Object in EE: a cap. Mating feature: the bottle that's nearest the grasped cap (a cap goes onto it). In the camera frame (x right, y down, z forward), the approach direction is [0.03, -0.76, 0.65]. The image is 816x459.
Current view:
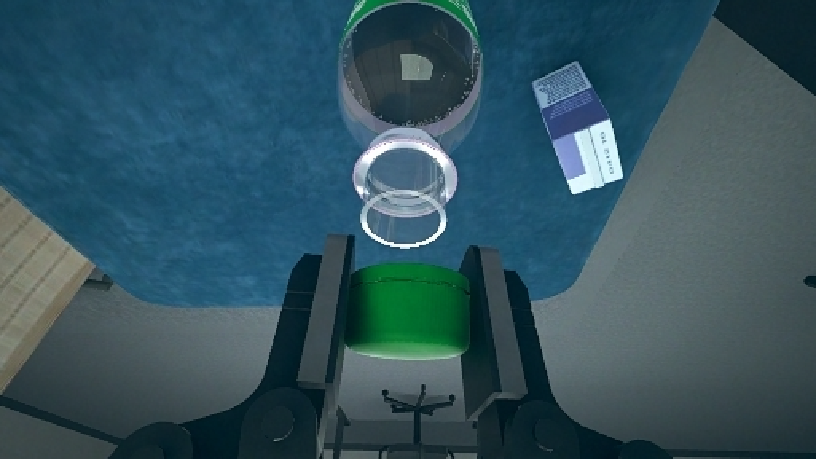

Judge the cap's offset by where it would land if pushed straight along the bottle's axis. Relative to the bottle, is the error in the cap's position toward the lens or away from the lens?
Away from the lens
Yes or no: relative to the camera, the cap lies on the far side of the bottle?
Yes
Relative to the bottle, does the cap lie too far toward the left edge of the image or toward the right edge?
It lies too far toward the right edge.
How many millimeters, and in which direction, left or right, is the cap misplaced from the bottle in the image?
2.1 mm, right
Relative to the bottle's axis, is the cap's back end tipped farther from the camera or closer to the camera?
Farther
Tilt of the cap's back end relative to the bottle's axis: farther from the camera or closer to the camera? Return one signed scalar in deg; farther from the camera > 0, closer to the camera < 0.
15
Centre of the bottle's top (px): (403, 221)
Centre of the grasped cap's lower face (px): (408, 283)
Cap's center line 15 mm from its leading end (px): (406, 343)
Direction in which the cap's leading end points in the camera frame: [0.03, -0.90, 0.43]
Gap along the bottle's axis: 19.9 mm
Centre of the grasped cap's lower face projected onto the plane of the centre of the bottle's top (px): (410, 225)
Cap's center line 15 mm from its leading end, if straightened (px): (407, 338)
